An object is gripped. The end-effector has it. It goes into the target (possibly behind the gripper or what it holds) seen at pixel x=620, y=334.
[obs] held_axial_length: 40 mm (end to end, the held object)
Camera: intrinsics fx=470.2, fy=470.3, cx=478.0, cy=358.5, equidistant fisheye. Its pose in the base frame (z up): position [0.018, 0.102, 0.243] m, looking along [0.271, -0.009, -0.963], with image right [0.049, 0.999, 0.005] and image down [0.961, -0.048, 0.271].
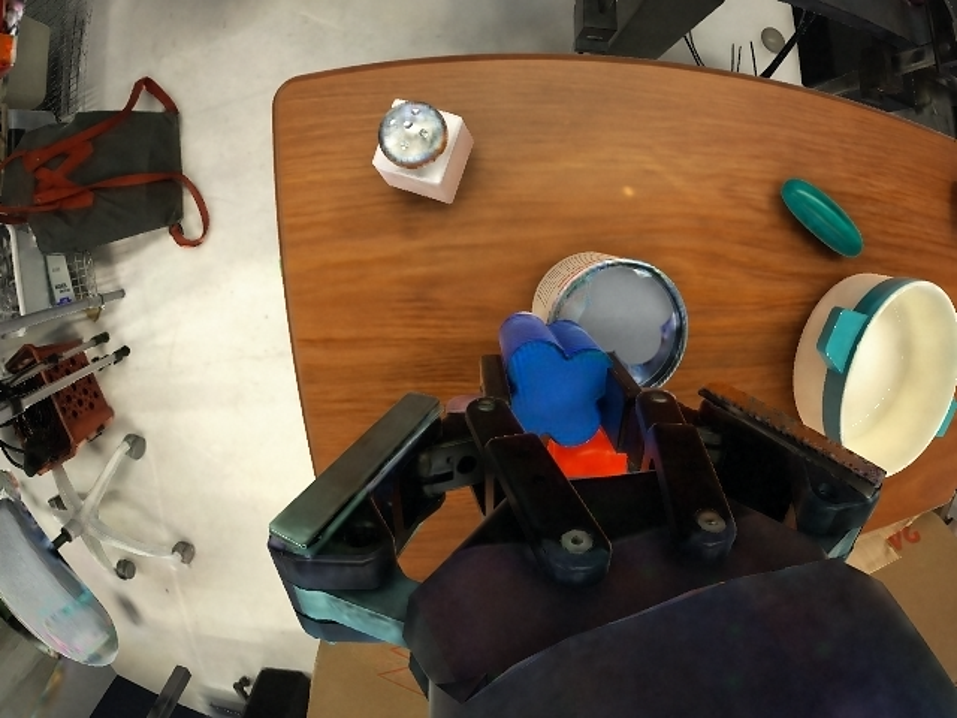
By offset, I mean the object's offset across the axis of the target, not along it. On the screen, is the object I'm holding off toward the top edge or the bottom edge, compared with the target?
bottom
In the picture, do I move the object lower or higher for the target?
Move it higher in the picture.
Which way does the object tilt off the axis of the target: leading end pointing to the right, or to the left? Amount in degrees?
Left, 2°
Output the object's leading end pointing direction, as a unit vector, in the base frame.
[-0.05, -0.03, -1.00]
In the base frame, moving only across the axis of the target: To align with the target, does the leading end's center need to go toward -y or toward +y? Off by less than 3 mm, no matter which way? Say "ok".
+y
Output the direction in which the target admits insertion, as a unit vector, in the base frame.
[0.00, 0.00, -1.00]
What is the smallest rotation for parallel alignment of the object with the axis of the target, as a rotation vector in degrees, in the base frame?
[2, -3, 0]
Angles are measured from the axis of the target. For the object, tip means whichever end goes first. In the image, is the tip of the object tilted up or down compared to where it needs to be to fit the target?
up
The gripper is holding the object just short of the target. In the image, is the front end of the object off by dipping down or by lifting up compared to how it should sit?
up
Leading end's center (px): [538, 358]
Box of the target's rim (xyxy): [554, 267, 681, 398]
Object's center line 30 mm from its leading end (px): [551, 385]
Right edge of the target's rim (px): [681, 335]
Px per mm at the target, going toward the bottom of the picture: 2.3
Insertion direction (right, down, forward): [0.00, -0.27, 0.96]
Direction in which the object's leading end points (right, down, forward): [-0.04, -0.32, 0.95]
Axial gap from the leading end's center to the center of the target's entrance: 2.7 mm
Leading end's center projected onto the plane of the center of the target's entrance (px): [537, 356]
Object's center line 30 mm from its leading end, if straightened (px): [549, 381]
